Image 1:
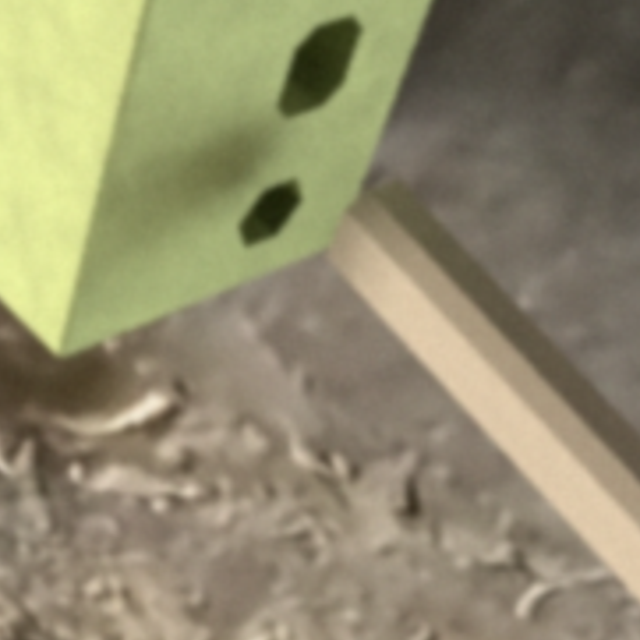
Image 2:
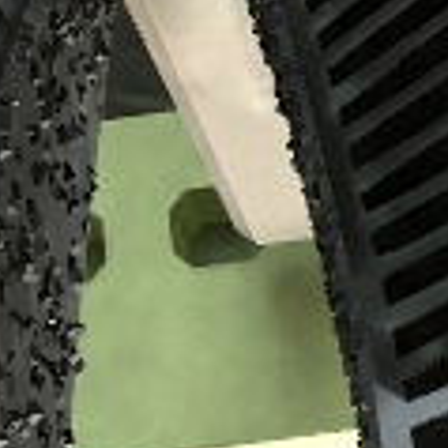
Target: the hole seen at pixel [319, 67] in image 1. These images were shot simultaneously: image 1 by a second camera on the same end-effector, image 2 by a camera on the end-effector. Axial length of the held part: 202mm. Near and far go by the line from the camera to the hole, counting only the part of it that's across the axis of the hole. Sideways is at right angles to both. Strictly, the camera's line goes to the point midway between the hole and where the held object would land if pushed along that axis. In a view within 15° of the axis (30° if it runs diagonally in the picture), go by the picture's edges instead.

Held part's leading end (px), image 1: x=366, y=222
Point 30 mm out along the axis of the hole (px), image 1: x=532, y=260
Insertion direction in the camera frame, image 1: [-0.71, -0.68, 0.21]
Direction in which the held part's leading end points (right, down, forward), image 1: [-0.65, -0.72, 0.24]
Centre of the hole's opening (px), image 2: x=218, y=224
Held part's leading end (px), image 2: x=280, y=203
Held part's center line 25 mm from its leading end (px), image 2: x=260, y=149
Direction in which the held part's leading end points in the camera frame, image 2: [0.05, 0.28, 0.96]
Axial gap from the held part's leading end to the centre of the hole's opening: 13 mm
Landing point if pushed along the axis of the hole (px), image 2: x=293, y=236
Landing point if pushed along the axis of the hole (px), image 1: x=278, y=141
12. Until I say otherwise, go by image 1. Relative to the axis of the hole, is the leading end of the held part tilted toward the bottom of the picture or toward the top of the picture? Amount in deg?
3.9° up
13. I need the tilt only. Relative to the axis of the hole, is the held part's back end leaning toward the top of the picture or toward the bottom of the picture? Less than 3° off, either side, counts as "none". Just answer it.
Down
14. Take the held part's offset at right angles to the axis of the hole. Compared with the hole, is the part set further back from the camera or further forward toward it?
Further back
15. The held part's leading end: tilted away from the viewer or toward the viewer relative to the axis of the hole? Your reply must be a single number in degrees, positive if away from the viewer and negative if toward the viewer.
2.4
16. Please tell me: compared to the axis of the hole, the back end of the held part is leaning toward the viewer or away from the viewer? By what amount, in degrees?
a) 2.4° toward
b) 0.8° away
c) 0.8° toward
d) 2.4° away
a
